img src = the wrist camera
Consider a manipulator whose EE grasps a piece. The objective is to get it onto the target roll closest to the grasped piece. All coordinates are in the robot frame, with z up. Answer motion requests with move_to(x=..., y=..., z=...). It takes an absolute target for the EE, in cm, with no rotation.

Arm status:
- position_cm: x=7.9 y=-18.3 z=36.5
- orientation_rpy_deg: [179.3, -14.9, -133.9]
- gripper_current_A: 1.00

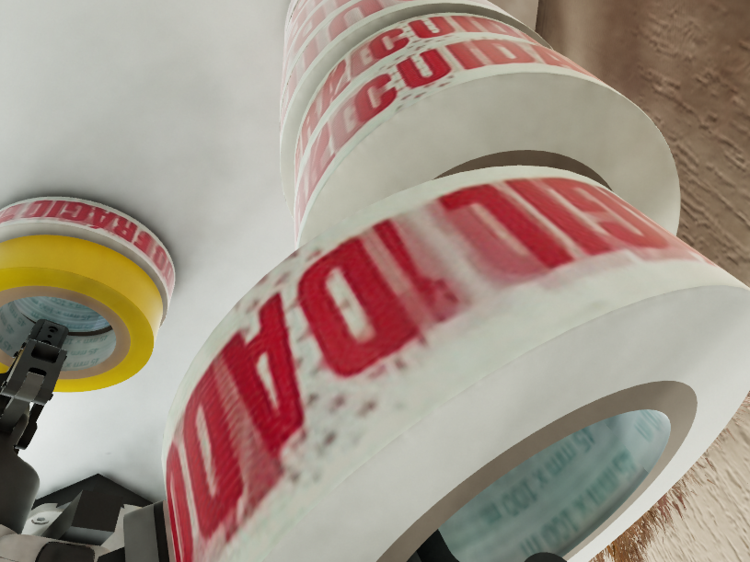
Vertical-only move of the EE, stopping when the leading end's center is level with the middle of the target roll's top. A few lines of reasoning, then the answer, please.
Now at x=7.9 y=-18.3 z=36.5
Move by x=0.0 y=0.0 z=-4.4
x: 7.9 + 0.0 = 7.9
y: -18.3 + 0.0 = -18.3
z: 36.5 - 4.4 = 32.1
=> move_to(x=7.9, y=-18.3, z=32.1)
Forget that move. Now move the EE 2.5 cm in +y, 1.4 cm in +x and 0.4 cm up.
move_to(x=9.3, y=-15.8, z=36.9)
